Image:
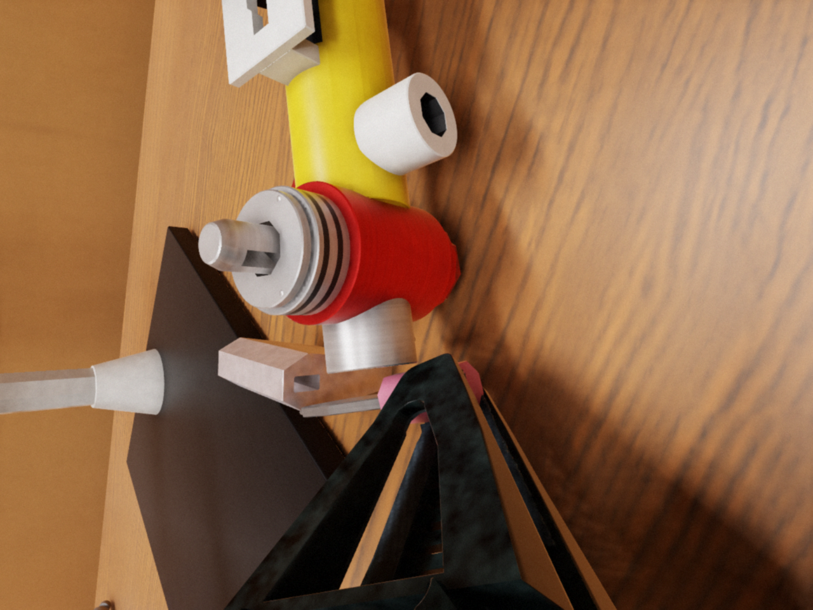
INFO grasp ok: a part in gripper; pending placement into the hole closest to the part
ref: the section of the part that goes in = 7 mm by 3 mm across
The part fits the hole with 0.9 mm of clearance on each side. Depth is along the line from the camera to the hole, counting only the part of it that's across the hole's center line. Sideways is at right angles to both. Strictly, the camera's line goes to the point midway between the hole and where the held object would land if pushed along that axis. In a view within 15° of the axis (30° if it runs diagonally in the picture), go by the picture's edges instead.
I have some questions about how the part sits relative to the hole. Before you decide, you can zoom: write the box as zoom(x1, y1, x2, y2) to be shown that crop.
zoom(250, 340, 390, 480)
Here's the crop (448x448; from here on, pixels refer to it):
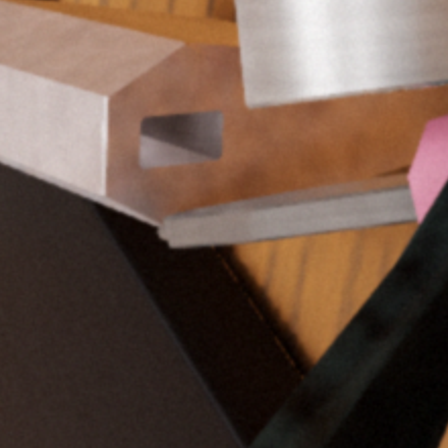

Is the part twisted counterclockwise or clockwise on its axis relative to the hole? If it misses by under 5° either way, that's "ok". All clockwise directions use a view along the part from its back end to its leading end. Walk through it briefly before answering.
Across its leading end, its midline runs from (159, 221) to (164, 242)
Matched to the hole, that would run from (160, 221) to (162, 242)
So it's rolled about 8° counterclockwise
=> Counterclockwise

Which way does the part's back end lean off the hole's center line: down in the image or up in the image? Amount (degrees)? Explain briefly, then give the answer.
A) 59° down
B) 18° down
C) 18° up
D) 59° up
Leading end at (161, 232)
30 mm back along its center line: (387, 200)
If it were straight, that would be at (349, 309)
The difference has a component of 115.9 px up in the image
At about 12.76 px/mm, that's 115.9 / 12.76 = 9.1 mm
Its back end leans asin(9.1 / 30) = 18° that way, so its leading end points down in the image
=> C

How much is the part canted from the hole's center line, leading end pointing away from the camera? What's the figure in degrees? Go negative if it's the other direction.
-2

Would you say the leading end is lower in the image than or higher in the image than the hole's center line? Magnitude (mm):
8.6 mm lower

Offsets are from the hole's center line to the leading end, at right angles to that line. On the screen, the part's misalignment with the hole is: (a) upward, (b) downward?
(b) downward

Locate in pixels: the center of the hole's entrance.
(182, 139)

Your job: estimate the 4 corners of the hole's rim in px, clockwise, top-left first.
(140, 117), (223, 109), (222, 159), (139, 169)

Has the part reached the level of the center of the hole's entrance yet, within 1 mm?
Yes

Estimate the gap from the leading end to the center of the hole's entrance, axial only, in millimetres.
0.2

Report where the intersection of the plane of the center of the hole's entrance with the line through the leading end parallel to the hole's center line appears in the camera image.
(160, 231)

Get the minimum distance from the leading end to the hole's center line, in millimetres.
8.7
